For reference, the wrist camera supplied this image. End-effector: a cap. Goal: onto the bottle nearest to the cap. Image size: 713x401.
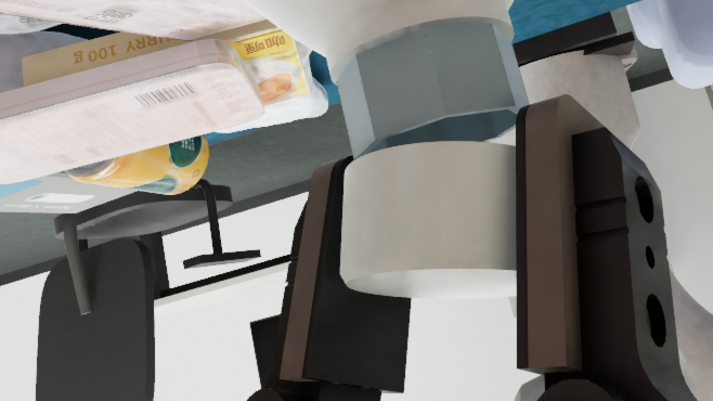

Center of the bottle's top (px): (444, 138)
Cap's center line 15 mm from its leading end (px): (455, 269)
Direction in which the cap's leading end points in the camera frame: [-0.01, -0.93, 0.36]
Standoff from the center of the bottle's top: 6.7 mm
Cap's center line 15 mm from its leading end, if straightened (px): (478, 267)
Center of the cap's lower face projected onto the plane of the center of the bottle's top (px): (444, 139)
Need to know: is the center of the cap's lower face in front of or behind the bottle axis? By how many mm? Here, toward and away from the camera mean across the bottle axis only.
Behind, 0.8 mm
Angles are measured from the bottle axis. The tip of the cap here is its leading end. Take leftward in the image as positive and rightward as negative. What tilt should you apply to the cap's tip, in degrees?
14°
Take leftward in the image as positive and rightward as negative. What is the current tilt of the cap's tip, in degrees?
-14°
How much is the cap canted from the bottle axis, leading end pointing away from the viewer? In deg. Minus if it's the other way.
9
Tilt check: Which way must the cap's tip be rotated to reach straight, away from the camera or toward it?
The tip must be rotated 9° toward the camera.
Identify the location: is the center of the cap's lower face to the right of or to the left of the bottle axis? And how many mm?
0.0 mm
